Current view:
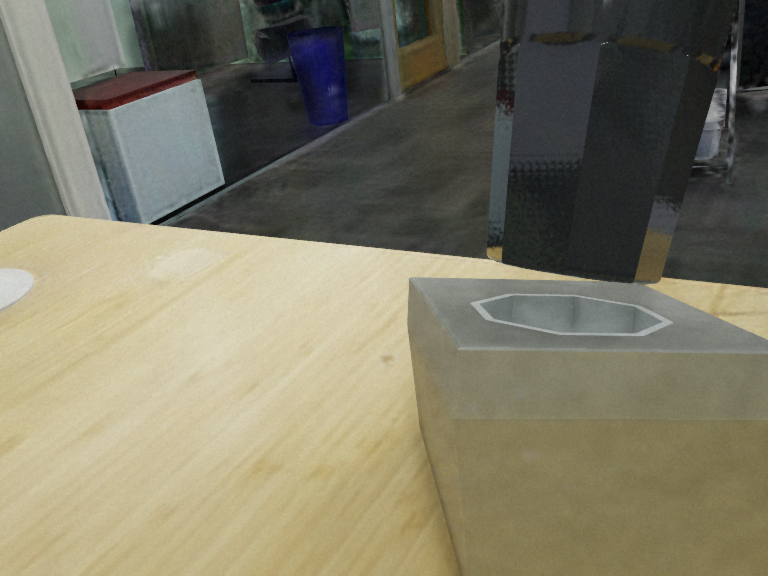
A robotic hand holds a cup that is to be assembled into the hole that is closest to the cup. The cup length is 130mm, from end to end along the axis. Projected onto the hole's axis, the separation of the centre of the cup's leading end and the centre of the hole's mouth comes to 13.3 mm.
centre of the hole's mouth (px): (568, 312)
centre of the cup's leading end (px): (570, 271)
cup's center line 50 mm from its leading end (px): (596, 111)
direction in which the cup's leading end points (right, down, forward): [-0.13, 0.98, 0.12]
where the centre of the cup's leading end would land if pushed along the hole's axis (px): (566, 312)
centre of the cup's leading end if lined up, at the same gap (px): (571, 271)
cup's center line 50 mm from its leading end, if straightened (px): (583, 108)
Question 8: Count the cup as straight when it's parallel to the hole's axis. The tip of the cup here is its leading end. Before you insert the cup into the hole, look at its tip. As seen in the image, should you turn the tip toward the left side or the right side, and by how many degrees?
The right side, 5 degrees
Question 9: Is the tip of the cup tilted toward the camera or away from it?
toward
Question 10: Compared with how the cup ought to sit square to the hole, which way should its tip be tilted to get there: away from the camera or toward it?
Away from the camera
